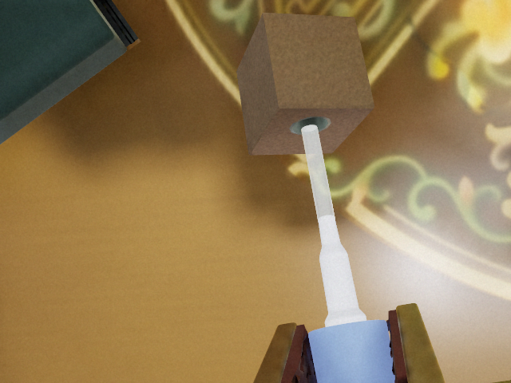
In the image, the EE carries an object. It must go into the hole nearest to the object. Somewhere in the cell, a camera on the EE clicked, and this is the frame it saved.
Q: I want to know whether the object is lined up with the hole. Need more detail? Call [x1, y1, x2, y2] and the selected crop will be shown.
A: [210, 70, 350, 210]
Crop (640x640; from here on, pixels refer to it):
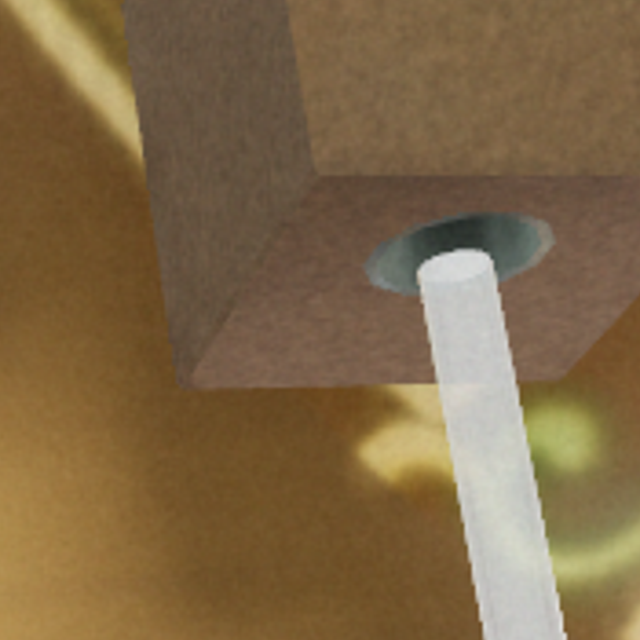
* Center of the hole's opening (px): (459, 254)
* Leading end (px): (454, 266)
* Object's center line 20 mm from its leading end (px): (510, 564)
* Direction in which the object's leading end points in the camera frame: [-0.14, -0.94, 0.31]
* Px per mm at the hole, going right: 15.4
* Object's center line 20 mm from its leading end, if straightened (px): (509, 563)
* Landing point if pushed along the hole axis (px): (447, 226)
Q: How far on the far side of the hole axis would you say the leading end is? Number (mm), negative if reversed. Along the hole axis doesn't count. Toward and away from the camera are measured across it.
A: -4.7
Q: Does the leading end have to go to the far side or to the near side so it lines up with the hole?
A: Far side
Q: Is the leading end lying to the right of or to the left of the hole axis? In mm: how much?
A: Left, 0.4 mm
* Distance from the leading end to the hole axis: 4.7 mm
